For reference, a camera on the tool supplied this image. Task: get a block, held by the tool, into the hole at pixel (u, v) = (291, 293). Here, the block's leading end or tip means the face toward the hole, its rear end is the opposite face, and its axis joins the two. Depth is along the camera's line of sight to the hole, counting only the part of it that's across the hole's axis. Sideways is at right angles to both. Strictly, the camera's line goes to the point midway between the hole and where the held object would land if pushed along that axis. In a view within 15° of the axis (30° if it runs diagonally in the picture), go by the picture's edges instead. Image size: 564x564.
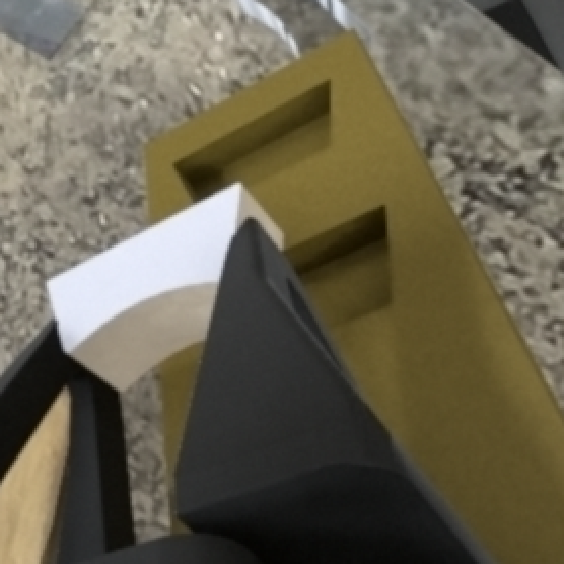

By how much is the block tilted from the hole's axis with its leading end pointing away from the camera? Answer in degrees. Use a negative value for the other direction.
0

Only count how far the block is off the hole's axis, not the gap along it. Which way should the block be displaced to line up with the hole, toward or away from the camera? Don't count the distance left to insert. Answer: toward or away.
away

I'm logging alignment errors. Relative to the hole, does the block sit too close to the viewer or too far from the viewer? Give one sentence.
It sits too close to the viewer.
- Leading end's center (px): [189, 318]
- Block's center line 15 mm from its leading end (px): [149, 281]
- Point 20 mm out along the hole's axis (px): [248, 244]
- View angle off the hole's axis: 41°
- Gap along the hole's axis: 0.0181 m
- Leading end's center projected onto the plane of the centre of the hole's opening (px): [233, 358]
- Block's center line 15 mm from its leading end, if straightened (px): [149, 280]
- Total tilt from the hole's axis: 1°
